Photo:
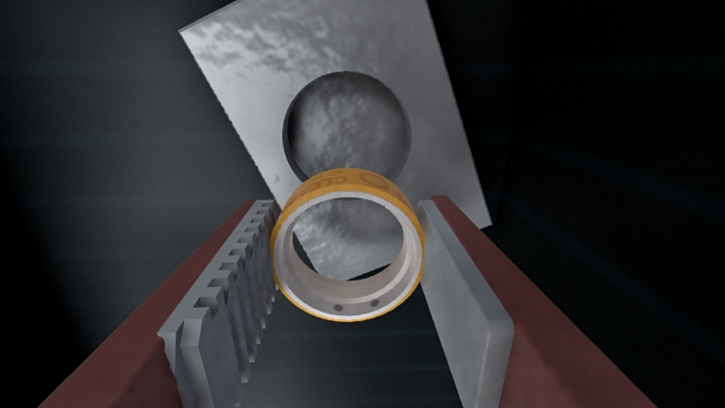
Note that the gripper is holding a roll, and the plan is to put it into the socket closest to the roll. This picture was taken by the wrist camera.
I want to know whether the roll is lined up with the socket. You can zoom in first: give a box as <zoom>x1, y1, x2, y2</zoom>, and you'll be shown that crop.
<zoom>200, 0, 580, 380</zoom>
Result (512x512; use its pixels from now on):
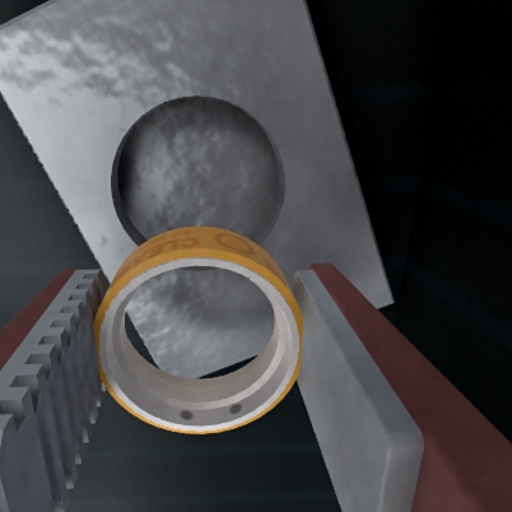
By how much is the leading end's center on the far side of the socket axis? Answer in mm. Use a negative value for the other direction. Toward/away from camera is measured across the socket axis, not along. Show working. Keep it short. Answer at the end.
Leading end at (200, 313), socket at (198, 190)
Gap along the axis ≈ 16.0 mm
Pushed straight in, it lands at (199, 280)
Its miss has a component of 90.0 px farther from the camera
Scale that way ≈ 4.48 px/mm
Offset = 90.0 / 4.48 = 20.1 mm
So: +20.1
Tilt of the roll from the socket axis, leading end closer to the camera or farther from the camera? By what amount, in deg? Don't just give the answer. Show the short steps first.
If it were straight, the roll would be seen about 27° from end-on
It's seen about 27° from end-on
Its tail end leans 27 - 27 = 0°
So: 0°
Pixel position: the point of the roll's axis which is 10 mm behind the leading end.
(200, 340)
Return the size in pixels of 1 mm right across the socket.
4.9
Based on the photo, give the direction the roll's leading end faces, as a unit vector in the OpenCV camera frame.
[-0.04, -0.38, 0.93]
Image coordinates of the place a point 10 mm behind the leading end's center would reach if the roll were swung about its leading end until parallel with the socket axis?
(200, 341)
